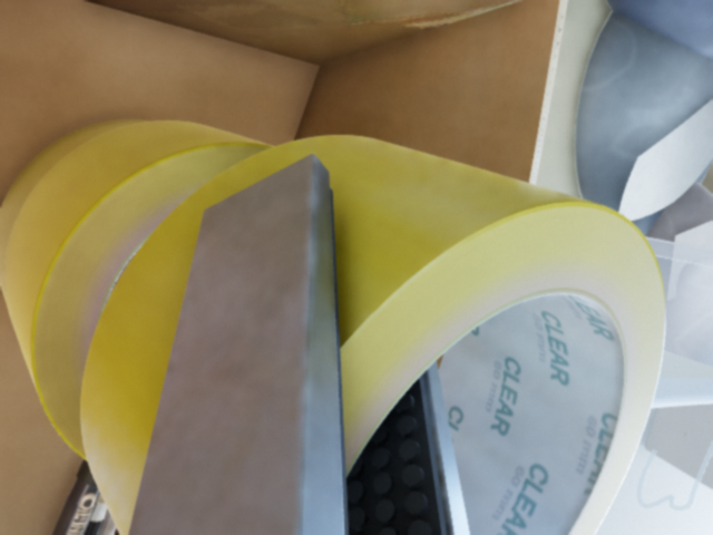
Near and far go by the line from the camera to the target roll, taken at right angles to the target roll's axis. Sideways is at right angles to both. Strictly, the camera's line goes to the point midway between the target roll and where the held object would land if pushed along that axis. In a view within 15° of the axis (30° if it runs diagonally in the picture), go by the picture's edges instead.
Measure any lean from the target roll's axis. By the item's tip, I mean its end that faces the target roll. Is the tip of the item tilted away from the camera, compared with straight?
No
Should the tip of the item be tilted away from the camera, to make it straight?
Yes
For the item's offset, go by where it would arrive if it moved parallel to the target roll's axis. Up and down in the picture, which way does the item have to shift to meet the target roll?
Down
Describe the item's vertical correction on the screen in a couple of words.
Move it down
